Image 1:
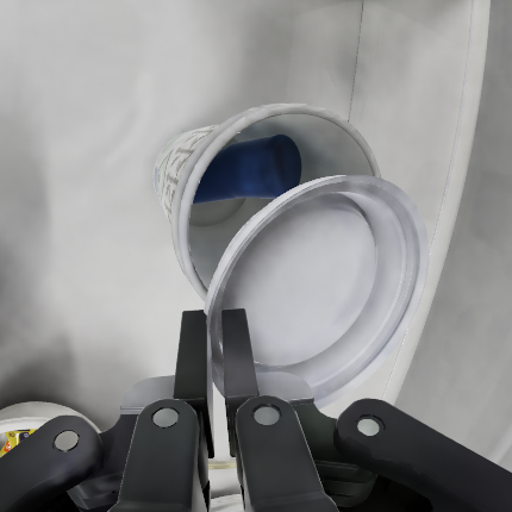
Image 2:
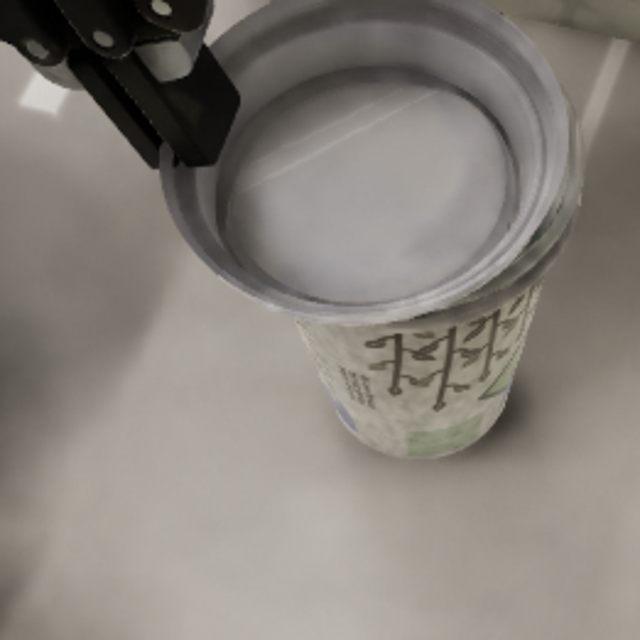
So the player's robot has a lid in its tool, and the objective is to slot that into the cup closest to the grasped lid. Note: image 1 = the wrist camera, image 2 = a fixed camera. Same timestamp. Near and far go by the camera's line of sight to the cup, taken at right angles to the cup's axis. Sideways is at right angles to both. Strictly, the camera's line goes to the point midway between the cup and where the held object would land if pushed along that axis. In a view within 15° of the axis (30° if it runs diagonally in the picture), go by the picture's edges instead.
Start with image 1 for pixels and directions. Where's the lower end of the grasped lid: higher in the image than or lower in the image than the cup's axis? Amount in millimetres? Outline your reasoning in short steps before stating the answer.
Leading end at (303, 286), cup at (297, 225)
Gap along the axis ≈ 11.5 mm
Pushed straight in, it lands at (288, 274)
Its miss has a component of 46.4 px down in the image
Scale that way ≈ 2.6 px/mm
Offset = 46.4 / 2.6 = 17.8 mm
Final answer: 17.8 mm lower

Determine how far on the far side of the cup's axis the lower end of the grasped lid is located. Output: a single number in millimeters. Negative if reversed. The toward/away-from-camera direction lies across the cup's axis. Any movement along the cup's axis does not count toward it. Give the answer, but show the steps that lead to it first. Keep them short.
Image 1: leading end at (303, 286), cup at (297, 225)
Image 2: leading end at (365, 189), cup at (402, 154)
Let g be the gap along the axis, d the offset away from image 1's camera, and s the offset downward in image 1
s ≈ 17.8 mm
In image 1 it looks 12.8 mm out along the axis: 0.6 g + 0.79 d - 0.09 s = 12.8
In image 2 it looks -7.3 mm out along the axis: 0.6 g - 0.65 d - 0.46 s = -7.3
Solving: g = 11.6 mm, d = 9.4 mm
Final answer: 9.4
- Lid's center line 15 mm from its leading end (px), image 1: (327, 306)
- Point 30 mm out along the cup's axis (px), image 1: (348, 253)
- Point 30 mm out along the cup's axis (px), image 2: (396, 74)
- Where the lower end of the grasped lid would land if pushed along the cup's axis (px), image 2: (369, 217)

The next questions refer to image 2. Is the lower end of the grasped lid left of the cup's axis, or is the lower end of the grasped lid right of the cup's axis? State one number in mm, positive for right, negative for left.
-9.7
